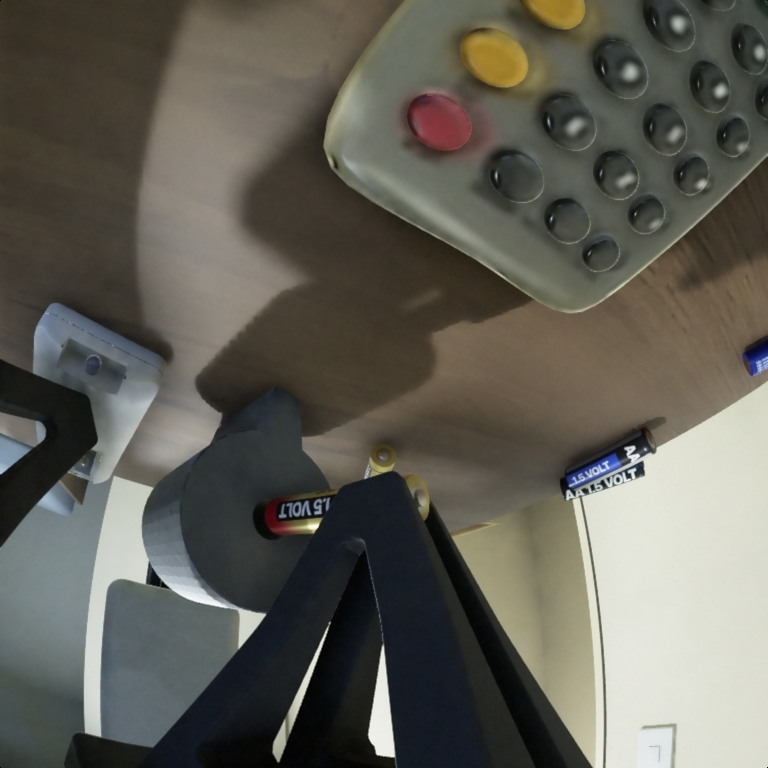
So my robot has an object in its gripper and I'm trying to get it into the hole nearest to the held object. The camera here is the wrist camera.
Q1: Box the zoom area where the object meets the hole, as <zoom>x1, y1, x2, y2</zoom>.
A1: <zoom>210, 460, 340, 590</zoom>
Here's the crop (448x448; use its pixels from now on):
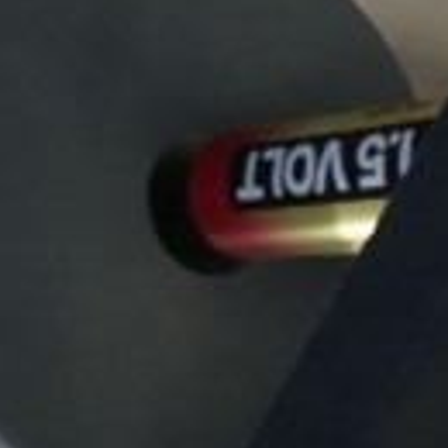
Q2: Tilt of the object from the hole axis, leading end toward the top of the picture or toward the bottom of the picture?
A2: up
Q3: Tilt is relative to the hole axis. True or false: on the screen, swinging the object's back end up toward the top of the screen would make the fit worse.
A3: False
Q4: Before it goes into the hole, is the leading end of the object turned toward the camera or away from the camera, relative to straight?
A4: toward
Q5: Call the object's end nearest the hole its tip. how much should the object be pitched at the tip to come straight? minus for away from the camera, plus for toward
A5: -6°
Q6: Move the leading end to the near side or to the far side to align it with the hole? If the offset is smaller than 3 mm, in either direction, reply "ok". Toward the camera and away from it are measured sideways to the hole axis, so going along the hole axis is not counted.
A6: ok
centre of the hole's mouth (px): (210, 205)
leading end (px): (235, 194)
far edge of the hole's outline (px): (267, 191)
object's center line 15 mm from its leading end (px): (370, 180)
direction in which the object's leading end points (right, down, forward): [-0.83, 0.29, 0.48]
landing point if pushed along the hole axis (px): (228, 195)
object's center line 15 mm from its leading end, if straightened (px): (349, 165)
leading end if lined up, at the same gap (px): (217, 203)
